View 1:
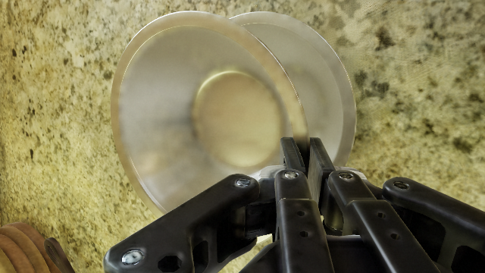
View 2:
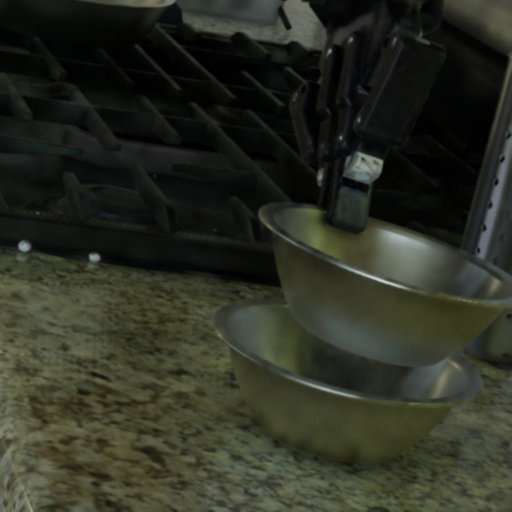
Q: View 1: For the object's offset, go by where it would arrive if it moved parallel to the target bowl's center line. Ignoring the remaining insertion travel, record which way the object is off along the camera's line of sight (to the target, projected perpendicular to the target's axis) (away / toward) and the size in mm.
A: Away, 9.1 mm
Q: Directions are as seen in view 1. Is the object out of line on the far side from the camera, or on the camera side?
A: On the far side from the camera, 9.1 mm.
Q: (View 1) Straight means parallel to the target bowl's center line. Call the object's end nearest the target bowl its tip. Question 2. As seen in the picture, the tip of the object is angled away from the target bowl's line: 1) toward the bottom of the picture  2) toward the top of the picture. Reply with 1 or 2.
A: 2
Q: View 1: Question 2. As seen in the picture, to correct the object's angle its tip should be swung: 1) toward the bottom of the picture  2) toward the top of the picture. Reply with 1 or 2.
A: 1
